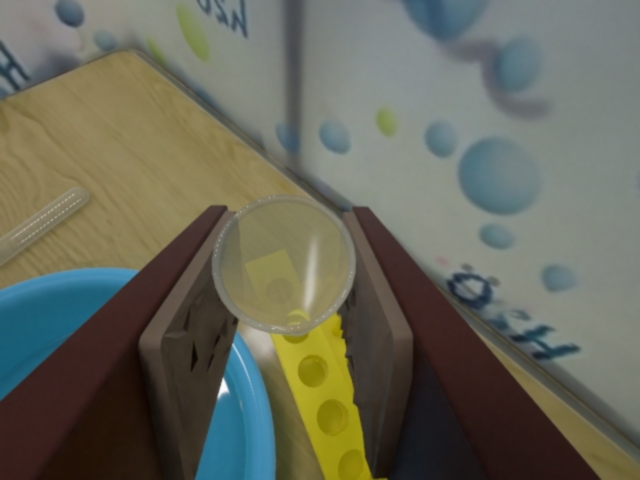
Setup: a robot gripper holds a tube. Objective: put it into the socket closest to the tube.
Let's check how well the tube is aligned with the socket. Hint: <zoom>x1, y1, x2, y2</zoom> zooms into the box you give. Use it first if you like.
<zoom>270, 260, 370, 360</zoom>
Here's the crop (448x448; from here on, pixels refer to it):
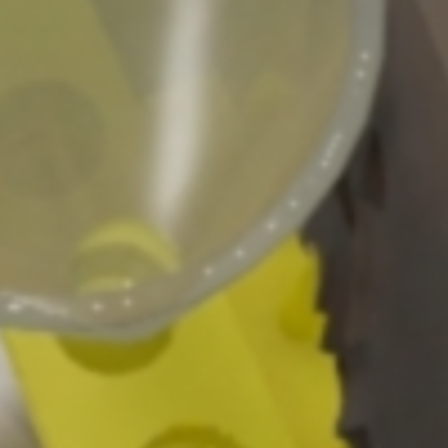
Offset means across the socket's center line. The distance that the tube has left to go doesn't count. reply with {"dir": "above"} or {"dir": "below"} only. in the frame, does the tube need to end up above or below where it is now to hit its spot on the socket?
{"dir": "below"}
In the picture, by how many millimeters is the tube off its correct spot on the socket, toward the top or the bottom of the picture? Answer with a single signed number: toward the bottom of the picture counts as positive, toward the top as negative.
-3.5 mm
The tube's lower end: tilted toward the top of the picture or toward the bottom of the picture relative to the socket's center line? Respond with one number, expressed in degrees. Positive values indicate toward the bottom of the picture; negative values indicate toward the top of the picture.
-11
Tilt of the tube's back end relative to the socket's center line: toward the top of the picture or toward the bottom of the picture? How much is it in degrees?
11° down
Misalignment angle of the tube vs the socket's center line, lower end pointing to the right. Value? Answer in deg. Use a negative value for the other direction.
1
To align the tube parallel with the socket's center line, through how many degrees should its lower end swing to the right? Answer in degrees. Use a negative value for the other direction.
-1
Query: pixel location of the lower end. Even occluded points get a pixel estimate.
[127, 279]
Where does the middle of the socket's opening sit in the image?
[114, 307]
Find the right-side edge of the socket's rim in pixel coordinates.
[180, 308]
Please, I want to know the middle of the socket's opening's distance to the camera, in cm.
24.6 cm
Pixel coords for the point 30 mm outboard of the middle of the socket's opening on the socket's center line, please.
[117, 262]
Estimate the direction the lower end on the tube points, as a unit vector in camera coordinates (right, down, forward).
[-0.05, 0.29, 0.96]
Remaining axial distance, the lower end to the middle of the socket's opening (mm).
Can't tell exactly from nearly end-on: probably 0 to 25 mm. A look from the side would settle it.
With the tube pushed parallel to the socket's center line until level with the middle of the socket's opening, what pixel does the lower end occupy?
[126, 286]
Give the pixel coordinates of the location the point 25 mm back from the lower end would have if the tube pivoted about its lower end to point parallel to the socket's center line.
[130, 240]
